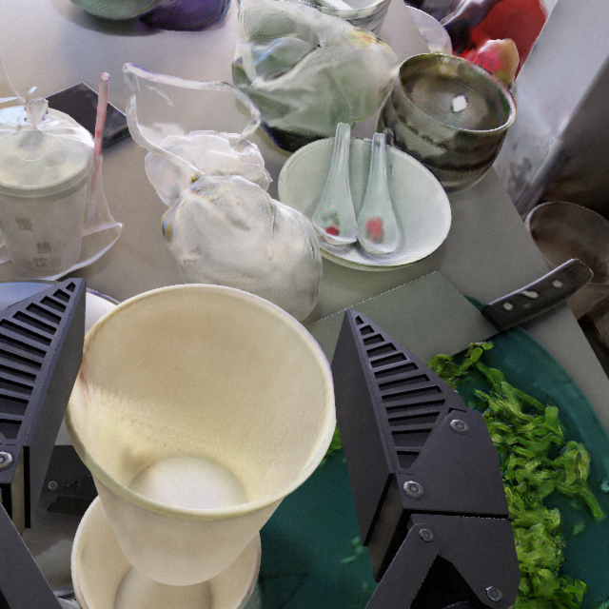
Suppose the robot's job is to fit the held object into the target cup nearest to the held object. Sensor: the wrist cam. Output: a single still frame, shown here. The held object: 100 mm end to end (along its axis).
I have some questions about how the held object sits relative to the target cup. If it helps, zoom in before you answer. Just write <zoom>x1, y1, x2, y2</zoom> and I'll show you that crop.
<zoom>60, 279, 390, 609</zoom>
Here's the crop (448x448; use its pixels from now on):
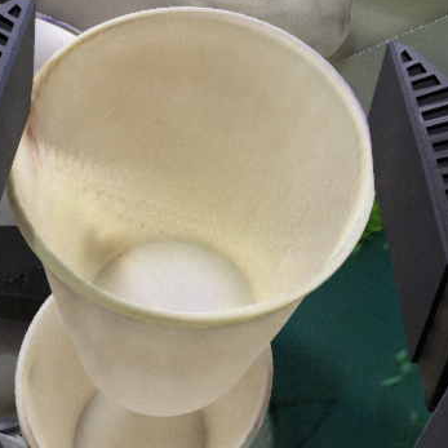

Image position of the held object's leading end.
[167, 326]

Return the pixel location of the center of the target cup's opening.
[147, 366]

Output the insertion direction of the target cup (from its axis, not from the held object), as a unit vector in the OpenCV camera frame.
[-0.20, 0.59, 0.78]

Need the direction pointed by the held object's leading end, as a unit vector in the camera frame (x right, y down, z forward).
[-0.20, 0.63, 0.75]

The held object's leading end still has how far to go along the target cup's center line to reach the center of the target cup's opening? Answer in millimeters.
26.1 mm

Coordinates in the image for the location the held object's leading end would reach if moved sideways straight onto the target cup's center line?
[151, 339]

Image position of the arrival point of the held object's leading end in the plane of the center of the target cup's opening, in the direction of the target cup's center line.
[163, 354]

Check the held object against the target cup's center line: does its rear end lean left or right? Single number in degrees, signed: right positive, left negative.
0

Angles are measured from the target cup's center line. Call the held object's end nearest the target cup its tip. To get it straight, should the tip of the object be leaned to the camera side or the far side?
Lean it 3° to the far side.

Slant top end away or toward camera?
toward

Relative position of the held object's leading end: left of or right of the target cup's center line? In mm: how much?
right, 4.2 mm

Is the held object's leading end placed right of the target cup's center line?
yes

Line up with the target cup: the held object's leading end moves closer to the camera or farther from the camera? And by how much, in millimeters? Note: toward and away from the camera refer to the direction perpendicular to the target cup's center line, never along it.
closer, 4.3 mm

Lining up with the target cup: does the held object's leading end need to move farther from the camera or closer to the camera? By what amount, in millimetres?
closer, 4.3 mm

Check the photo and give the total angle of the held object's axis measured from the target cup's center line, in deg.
3 deg
